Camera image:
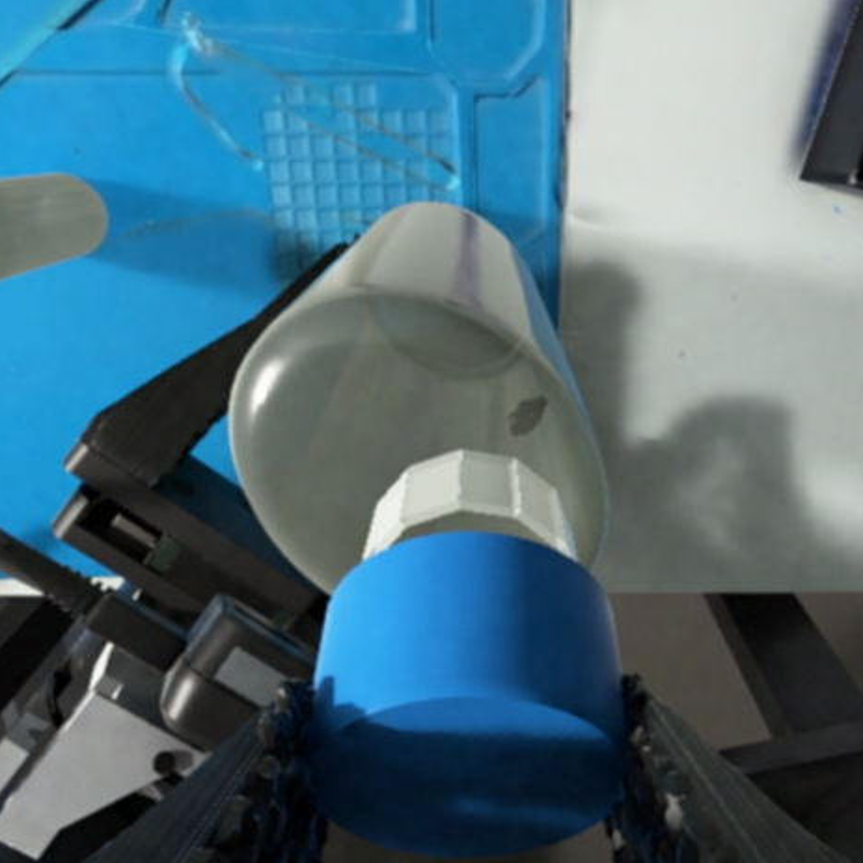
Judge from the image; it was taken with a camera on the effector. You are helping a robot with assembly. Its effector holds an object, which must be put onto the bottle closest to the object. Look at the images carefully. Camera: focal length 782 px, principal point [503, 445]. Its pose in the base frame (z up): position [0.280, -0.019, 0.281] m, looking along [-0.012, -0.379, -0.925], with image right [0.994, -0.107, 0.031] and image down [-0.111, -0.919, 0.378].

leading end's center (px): [470, 631]
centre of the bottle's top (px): [470, 603]
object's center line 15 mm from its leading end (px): [469, 734]
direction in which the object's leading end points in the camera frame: [-0.03, -0.64, 0.77]
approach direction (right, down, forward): [-0.03, -0.38, 0.93]
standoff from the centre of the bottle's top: 6.6 mm
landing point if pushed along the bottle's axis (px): [471, 603]
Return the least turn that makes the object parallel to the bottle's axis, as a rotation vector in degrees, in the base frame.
[-17, 2, 0]
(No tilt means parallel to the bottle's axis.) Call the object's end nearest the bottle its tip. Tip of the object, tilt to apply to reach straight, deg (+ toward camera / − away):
-17°
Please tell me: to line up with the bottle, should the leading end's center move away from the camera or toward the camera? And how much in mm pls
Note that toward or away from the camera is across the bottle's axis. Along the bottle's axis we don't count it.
0.0 mm
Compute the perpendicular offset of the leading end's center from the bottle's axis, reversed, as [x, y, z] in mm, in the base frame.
[-0.1, 0.0, 0.0]
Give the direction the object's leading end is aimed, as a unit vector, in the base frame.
[0.04, 0.29, -0.96]
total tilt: 17 degrees
